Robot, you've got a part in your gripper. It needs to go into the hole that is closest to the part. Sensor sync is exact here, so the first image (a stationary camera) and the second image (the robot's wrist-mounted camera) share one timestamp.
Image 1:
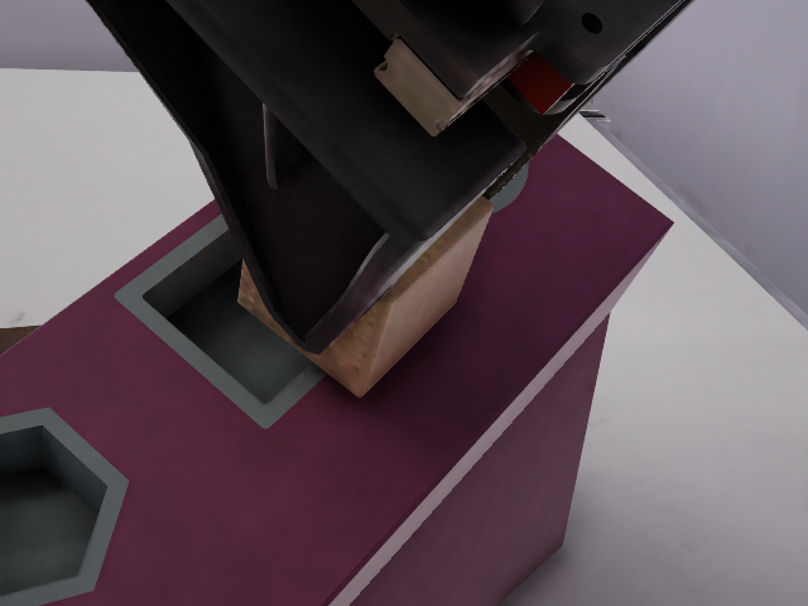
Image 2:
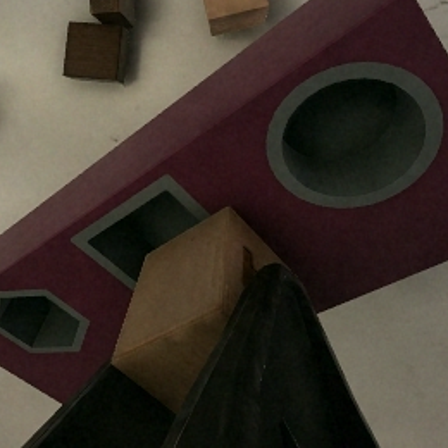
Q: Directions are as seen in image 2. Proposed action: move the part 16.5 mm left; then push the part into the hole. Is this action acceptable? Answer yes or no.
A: No. Swing the part's tail end 2° right and 2° away from the camera, pivoting on its leading end. Then make that move, and guide it straight in.
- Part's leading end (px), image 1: [348, 303]
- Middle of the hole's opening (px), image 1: [260, 300]
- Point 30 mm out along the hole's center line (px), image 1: [284, 203]
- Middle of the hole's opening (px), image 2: [163, 251]
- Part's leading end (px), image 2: [220, 265]
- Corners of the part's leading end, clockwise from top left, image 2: [145, 254], [229, 203], [298, 276], [213, 316]
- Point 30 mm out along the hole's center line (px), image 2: [138, 362]
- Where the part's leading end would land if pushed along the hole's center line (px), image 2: [220, 260]
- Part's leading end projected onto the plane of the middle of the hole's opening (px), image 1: [346, 308]
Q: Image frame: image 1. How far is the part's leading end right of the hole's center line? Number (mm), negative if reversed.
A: 15.9
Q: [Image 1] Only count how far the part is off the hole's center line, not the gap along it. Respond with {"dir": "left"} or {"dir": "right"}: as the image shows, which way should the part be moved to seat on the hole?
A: {"dir": "left"}
